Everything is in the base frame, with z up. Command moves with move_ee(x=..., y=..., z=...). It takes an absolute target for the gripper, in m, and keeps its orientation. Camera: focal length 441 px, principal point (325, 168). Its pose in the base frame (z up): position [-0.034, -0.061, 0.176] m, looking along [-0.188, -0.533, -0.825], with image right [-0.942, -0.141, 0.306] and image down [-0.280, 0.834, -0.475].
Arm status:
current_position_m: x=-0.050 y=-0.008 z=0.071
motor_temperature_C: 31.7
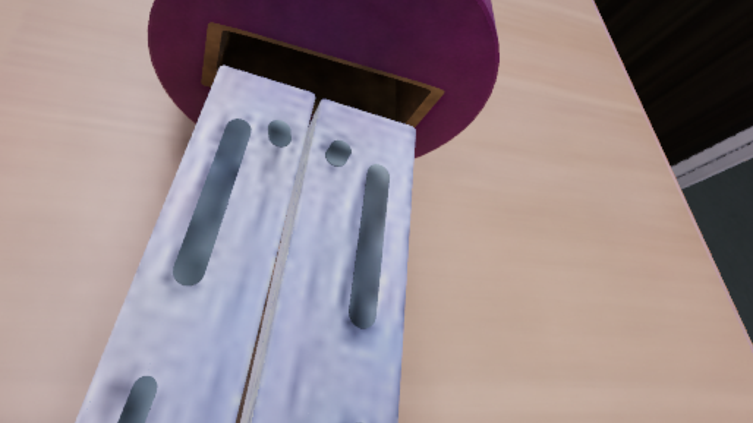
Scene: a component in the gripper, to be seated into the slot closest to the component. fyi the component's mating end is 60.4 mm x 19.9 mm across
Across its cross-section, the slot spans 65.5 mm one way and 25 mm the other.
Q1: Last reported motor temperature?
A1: 31.7 C
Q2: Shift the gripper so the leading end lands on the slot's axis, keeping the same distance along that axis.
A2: move_ee(x=-0.051, y=-0.008, z=0.073)
